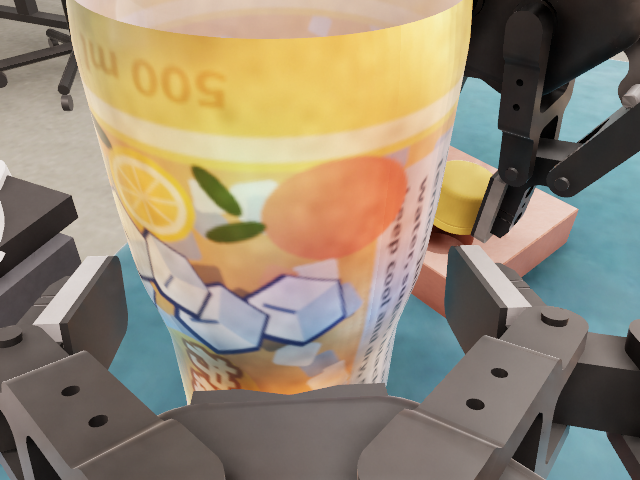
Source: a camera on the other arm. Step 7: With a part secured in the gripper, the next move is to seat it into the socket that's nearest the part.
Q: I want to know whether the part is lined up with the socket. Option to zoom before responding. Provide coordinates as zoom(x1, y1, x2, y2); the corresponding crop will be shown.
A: zoom(360, 180, 500, 320)
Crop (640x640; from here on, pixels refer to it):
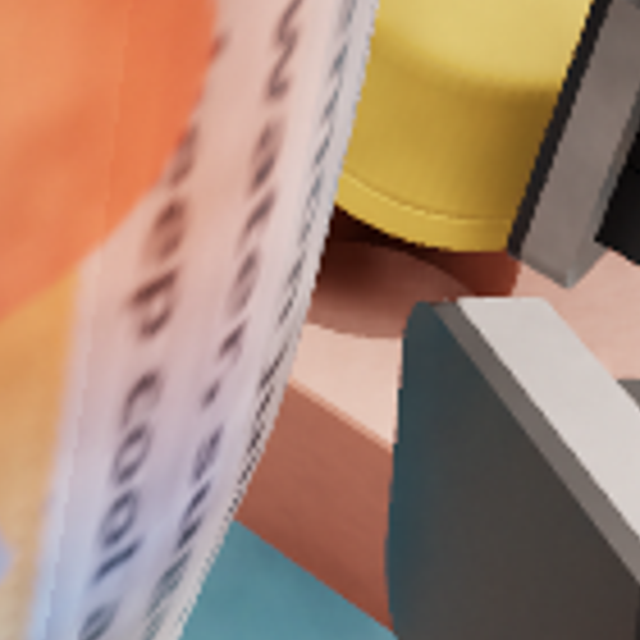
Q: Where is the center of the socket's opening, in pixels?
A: x=370, y=244
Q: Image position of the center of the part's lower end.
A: x=434, y=148
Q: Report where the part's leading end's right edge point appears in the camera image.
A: x=581, y=188
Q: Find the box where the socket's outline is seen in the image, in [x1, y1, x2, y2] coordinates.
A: [223, 156, 519, 340]
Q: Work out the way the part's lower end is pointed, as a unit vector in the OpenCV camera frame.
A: [-0.11, 0.72, 0.69]
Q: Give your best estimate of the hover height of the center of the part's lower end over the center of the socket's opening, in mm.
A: 16 mm
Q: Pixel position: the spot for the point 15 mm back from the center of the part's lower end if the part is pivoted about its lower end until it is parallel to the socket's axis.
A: x=459, y=27
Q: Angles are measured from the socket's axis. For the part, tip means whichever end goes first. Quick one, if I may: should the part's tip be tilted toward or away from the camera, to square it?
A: Toward
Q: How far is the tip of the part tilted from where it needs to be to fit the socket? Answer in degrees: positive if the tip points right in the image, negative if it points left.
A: -6°
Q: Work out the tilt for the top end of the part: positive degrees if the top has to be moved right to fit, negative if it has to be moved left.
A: -6°
